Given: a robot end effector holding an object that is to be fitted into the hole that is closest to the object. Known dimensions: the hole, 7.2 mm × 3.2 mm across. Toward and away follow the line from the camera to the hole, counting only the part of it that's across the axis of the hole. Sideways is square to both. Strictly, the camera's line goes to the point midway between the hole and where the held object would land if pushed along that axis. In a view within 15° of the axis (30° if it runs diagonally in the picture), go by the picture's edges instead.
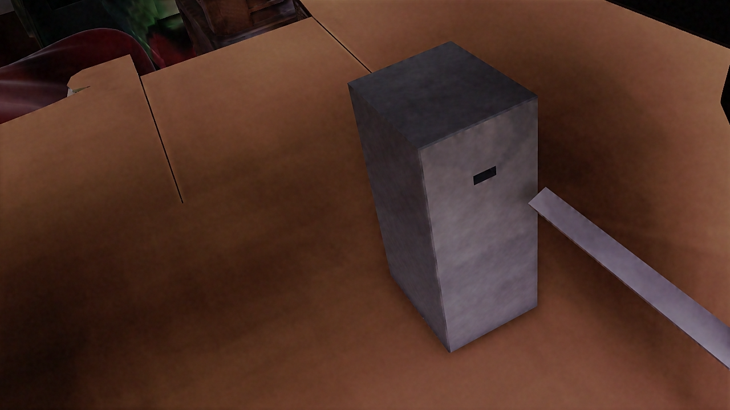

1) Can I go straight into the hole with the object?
No. Roll the object 25° clockwise, as seen from its back end. Shift the object 5 mm toward the bottom of the picture and 3 mm toward the viewer. Then guide it straight in.
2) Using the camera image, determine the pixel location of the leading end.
(538, 197)
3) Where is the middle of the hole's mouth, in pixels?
(484, 175)
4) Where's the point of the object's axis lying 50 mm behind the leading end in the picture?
(707, 331)
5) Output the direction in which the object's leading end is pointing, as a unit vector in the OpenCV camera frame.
[-0.46, -0.53, 0.71]
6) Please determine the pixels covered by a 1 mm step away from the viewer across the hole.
2.5
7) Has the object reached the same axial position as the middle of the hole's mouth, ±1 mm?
no
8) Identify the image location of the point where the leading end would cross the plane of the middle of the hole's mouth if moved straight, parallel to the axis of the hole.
(501, 167)
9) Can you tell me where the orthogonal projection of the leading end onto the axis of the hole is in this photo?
(520, 206)
